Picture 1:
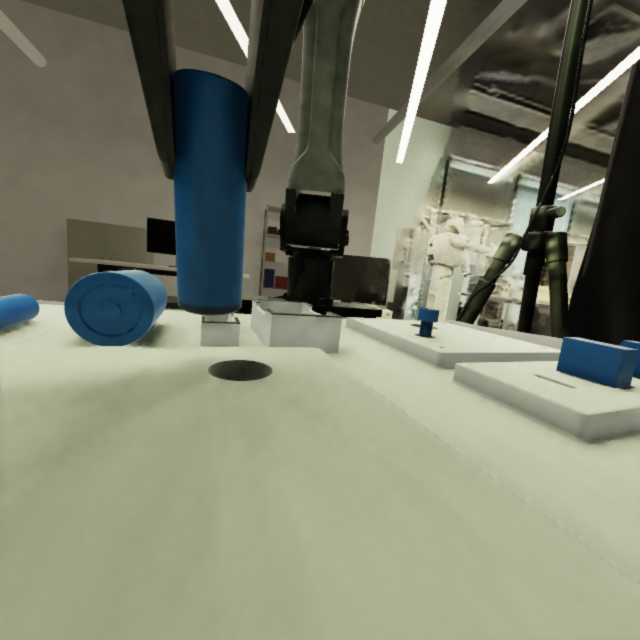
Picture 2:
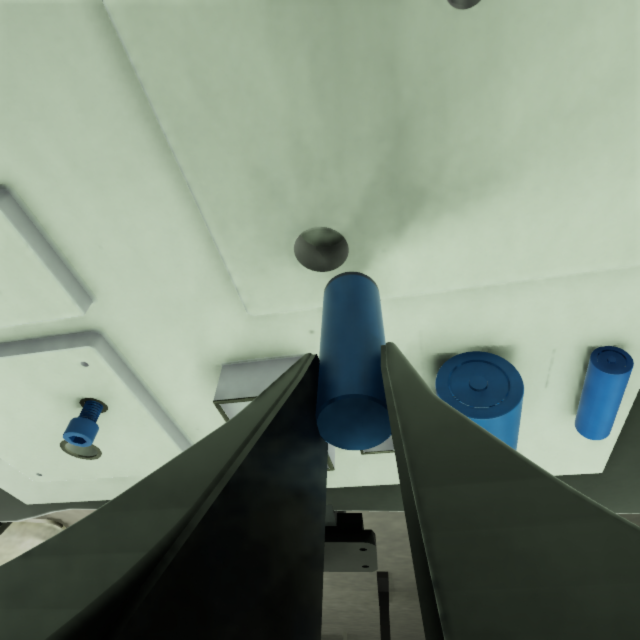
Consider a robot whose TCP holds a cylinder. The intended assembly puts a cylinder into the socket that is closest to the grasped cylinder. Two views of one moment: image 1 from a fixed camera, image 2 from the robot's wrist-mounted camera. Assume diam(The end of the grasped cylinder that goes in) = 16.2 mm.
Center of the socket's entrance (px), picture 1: [241, 369]
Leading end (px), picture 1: [210, 306]
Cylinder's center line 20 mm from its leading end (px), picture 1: [211, 229]
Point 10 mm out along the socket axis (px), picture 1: [243, 333]
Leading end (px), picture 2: [351, 295]
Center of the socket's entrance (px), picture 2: [321, 250]
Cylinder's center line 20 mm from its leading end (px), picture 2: [352, 336]
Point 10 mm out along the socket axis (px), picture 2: [319, 270]
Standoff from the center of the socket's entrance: 0.016 m
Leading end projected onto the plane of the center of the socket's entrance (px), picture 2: [351, 261]
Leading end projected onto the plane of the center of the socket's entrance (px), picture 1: [208, 362]
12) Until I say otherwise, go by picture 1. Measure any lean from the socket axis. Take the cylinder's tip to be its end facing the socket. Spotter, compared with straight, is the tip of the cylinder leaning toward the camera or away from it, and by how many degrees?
Away from the camera, 10°
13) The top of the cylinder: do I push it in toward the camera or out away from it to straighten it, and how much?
Out away from the camera, 10 degrees
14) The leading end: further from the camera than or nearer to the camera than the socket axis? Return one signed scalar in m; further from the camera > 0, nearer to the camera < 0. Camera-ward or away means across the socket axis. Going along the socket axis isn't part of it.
0.005
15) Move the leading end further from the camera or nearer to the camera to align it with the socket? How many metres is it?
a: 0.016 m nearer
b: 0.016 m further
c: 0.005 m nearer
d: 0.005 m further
c
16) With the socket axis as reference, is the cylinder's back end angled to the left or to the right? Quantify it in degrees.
1° left
